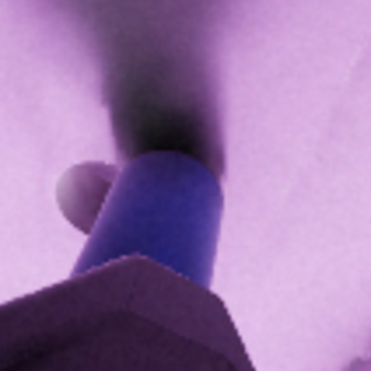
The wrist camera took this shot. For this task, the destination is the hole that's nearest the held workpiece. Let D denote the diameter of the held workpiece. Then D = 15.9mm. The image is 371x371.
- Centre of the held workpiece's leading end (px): [167, 199]
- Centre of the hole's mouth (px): [106, 205]
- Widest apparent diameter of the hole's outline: 110 px
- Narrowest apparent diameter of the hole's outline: 75 px
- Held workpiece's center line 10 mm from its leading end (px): [157, 235]
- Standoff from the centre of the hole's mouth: 6 mm
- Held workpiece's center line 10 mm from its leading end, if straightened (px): [151, 249]
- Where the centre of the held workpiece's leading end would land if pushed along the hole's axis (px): [176, 173]
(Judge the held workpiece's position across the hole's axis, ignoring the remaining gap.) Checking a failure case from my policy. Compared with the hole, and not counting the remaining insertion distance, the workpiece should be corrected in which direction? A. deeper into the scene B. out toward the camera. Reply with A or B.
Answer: A
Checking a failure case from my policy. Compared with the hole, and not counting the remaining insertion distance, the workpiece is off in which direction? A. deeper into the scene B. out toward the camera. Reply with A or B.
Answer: B
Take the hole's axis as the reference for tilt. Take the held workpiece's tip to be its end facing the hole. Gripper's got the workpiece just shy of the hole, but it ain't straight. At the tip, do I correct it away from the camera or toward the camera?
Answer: Toward
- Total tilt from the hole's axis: 15°
